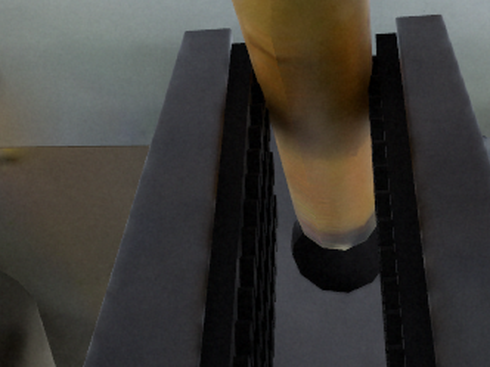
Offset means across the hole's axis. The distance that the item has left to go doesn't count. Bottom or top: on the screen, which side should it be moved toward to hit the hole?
top
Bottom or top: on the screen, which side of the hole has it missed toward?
bottom
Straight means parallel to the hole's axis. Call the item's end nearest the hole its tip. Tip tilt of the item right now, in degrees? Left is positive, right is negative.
-3°
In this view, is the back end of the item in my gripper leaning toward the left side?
Yes
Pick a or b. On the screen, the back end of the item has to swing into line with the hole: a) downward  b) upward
b
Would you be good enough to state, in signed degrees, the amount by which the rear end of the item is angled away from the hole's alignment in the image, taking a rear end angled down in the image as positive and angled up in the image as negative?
+4°
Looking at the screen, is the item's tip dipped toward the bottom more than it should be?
No
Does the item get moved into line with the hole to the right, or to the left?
right
